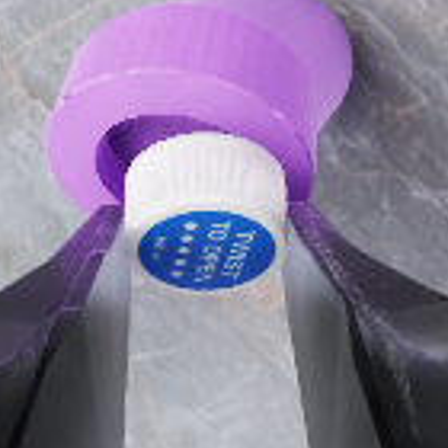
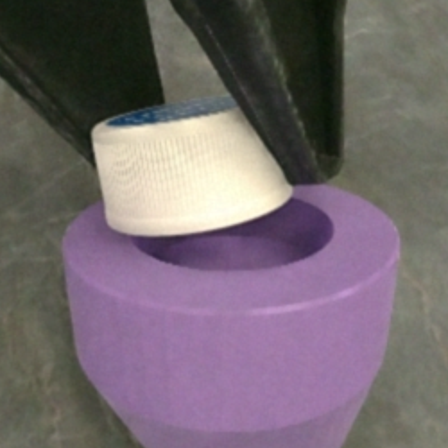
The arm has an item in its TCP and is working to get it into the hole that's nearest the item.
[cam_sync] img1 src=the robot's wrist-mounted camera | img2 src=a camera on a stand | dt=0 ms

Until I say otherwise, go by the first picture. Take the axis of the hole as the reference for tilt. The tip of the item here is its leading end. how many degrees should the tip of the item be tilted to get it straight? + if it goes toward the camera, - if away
+2°

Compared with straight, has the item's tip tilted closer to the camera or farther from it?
Farther from the camera.

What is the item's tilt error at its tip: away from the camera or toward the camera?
The tip is off by 2° away from the camera.

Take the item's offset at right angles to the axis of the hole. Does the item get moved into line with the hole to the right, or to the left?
left

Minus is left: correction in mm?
-6 mm

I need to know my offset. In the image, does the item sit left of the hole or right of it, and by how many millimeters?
Right of it, 6 mm

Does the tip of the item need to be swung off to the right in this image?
Yes.

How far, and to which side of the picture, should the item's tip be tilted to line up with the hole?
9° to the right

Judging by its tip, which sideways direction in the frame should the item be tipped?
Right
